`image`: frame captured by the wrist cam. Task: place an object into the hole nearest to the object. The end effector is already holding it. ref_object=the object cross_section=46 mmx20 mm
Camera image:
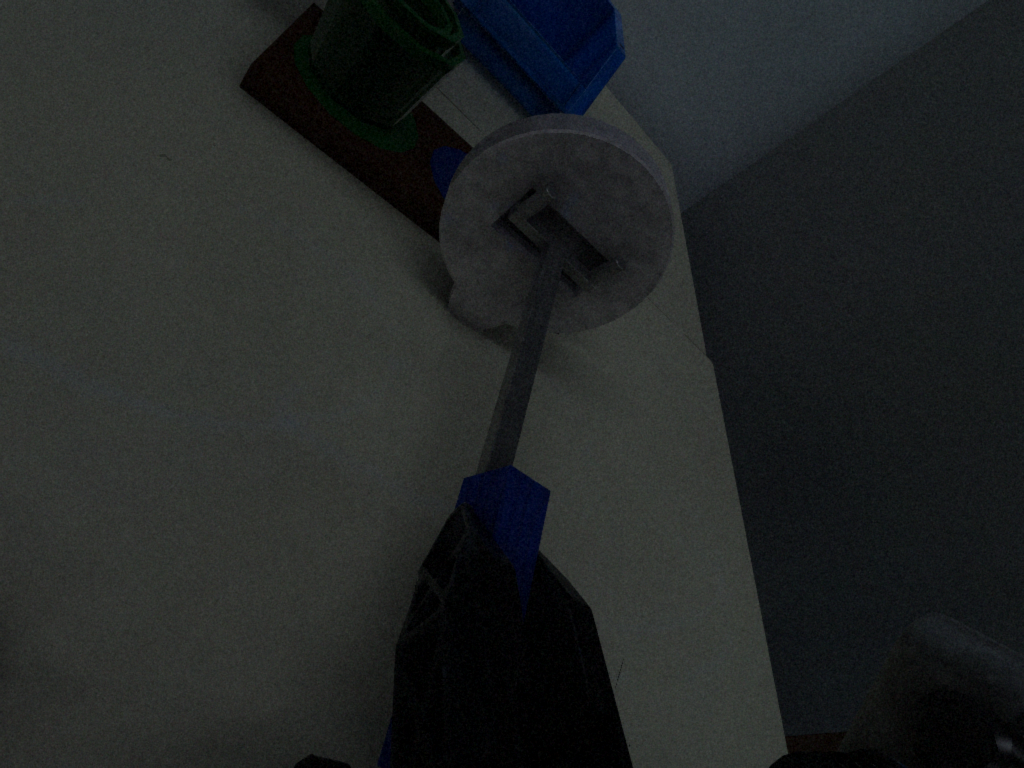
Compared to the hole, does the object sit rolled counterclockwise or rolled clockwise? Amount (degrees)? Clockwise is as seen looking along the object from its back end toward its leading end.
1 degree clockwise

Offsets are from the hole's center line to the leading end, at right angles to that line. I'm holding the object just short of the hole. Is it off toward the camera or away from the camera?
It's off toward the camera.

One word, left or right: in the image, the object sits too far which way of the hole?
right

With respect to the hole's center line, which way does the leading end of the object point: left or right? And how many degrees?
9 degrees right

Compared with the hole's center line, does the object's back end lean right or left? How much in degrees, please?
9 degrees left

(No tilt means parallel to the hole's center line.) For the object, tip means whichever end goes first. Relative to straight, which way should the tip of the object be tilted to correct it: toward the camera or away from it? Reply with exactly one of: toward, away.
away

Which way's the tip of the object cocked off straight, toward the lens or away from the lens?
Toward

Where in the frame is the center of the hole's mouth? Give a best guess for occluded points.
(554, 247)

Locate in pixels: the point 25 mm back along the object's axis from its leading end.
(558, 280)

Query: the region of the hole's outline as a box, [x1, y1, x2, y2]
[490, 187, 615, 298]

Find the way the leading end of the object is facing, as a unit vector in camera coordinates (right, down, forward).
[0.22, -0.80, 0.56]

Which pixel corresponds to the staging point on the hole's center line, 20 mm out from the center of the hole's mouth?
(552, 277)

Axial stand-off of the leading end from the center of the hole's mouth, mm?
6 mm

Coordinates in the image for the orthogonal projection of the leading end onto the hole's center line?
(554, 255)

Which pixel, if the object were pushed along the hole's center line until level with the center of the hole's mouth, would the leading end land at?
(570, 227)
